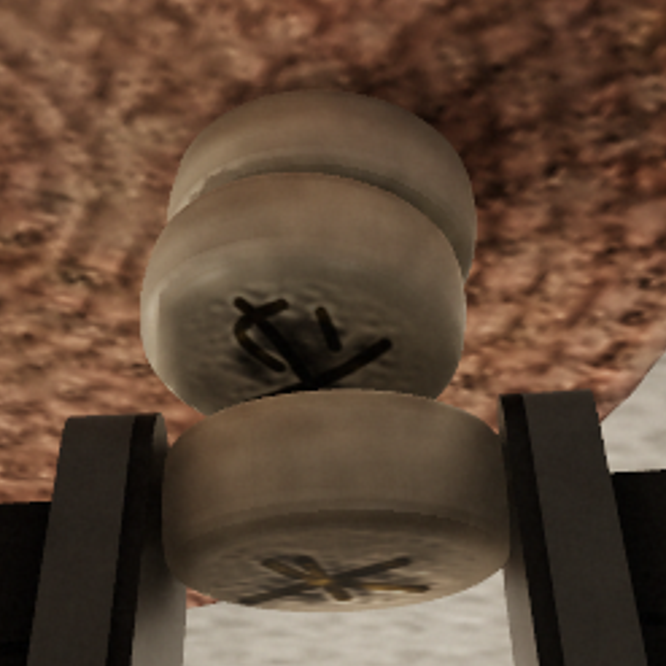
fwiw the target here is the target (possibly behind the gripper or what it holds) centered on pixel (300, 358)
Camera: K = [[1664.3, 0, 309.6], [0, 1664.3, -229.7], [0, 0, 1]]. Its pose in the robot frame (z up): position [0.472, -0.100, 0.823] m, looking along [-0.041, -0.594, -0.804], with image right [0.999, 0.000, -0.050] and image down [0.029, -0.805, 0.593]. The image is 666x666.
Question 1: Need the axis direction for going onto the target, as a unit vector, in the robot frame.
[0.00, 0.00, -1.00]

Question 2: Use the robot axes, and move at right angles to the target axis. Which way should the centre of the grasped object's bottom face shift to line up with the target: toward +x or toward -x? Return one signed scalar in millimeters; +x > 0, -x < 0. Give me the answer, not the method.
-3.0

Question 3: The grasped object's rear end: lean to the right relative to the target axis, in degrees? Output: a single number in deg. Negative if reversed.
4.6

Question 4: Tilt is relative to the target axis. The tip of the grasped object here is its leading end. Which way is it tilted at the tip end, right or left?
left

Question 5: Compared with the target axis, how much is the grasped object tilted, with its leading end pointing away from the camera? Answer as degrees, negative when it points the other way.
-12.7

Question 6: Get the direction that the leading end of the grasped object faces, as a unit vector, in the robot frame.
[-0.07, 0.22, -0.97]

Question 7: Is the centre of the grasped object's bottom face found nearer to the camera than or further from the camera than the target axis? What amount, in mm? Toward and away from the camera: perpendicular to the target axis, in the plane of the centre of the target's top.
further, 0.3 mm

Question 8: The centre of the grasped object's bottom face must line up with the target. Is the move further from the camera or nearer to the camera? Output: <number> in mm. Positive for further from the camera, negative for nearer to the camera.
-0.3

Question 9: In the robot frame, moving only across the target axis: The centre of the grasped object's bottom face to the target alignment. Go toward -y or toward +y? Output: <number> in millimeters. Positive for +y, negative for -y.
0.4

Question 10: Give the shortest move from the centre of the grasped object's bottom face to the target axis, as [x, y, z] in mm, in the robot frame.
[-3.0, 0.4, 0.0]

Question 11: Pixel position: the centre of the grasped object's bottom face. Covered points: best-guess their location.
(334, 445)

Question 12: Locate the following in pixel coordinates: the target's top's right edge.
(461, 368)

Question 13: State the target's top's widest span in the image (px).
319 px

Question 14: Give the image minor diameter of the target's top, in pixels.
189 px

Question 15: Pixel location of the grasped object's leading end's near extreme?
(342, 381)

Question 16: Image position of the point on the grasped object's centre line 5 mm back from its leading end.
(336, 514)

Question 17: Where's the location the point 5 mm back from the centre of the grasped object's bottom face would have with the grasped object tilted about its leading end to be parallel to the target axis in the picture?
(331, 507)

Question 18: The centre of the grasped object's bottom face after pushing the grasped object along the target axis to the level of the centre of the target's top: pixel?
(338, 363)
